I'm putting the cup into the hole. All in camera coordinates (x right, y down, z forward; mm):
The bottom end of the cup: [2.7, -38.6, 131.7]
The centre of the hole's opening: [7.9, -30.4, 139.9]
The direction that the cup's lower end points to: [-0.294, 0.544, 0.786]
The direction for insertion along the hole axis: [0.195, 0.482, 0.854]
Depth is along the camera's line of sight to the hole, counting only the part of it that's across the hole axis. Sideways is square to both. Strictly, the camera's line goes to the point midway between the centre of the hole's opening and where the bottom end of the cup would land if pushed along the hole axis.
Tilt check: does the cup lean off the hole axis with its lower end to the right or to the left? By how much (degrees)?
29° left

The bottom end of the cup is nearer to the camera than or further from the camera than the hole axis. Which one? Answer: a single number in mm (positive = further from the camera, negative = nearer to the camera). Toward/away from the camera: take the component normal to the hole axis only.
3.5

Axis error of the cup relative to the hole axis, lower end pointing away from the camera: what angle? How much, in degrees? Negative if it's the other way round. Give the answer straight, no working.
-1
